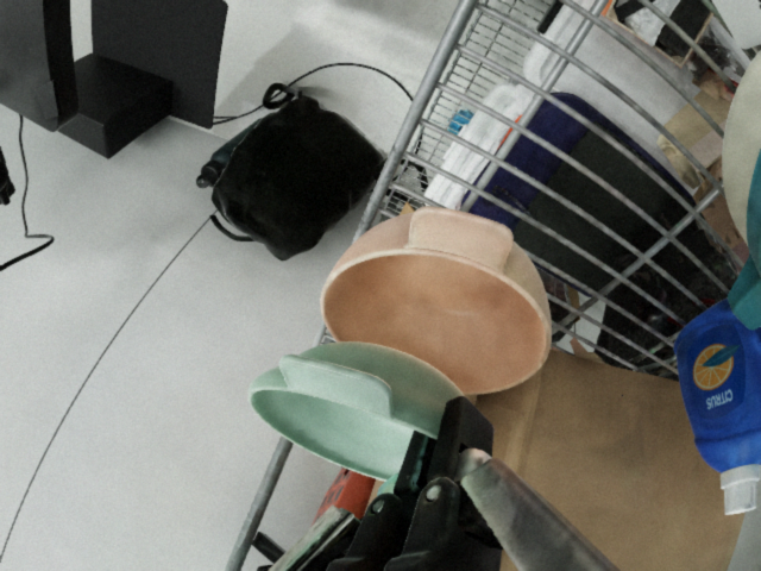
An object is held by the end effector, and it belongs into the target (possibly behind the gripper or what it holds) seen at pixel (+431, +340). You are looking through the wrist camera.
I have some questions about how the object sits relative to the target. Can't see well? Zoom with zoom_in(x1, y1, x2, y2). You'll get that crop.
zoom_in(180, 60, 620, 500)
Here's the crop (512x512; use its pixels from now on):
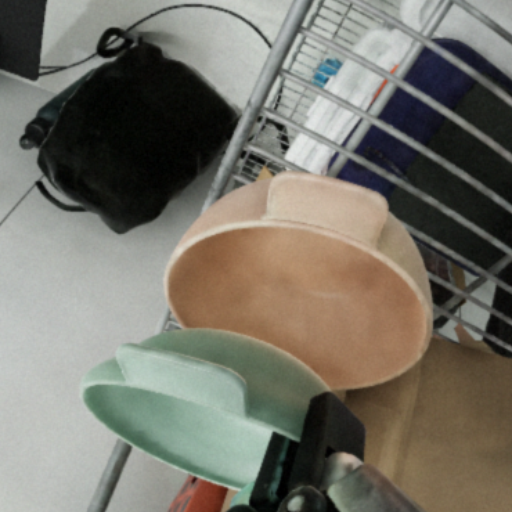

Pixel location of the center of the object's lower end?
(241, 378)

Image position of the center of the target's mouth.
(292, 327)

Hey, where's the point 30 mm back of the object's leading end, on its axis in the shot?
(219, 439)

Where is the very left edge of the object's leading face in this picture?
(158, 350)

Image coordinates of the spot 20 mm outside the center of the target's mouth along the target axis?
(282, 367)

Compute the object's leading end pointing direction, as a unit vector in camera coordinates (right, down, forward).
[0.31, -0.72, 0.63]

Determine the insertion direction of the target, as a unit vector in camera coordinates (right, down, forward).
[0.29, -0.73, 0.62]

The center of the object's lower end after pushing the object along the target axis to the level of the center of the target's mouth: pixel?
(254, 337)

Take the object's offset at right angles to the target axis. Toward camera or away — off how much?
18.2 mm away from the camera.
